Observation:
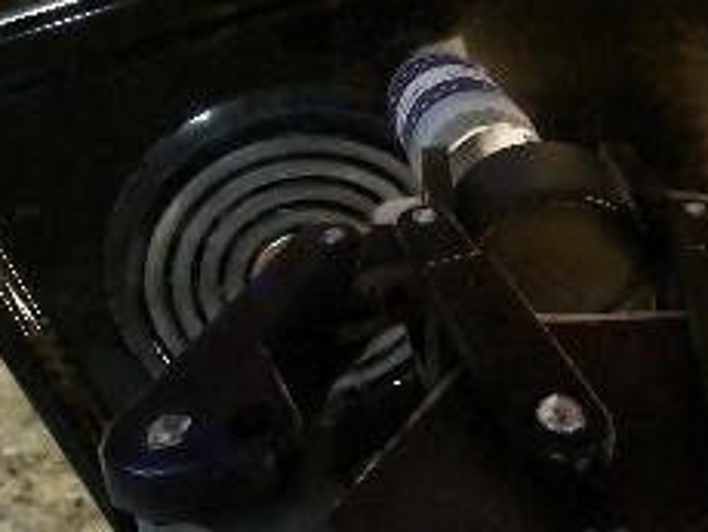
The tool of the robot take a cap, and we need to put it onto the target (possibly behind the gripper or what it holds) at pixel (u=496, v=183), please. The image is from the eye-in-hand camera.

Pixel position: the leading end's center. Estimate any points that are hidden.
(534, 213)
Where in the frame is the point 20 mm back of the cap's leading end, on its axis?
(551, 269)
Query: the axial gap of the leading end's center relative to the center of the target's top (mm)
33.8 mm
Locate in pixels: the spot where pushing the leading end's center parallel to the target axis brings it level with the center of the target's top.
(497, 166)
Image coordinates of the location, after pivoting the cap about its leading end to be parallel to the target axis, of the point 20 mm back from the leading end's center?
(564, 252)
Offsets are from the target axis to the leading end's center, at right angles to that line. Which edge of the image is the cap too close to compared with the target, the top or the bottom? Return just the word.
top
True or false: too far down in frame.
False
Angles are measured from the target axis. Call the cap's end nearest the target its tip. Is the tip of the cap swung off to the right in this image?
Yes.
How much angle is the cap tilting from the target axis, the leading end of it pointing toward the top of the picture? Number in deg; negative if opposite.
12
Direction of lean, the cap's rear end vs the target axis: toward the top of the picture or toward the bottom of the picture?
Down
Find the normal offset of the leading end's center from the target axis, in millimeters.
5.6 mm
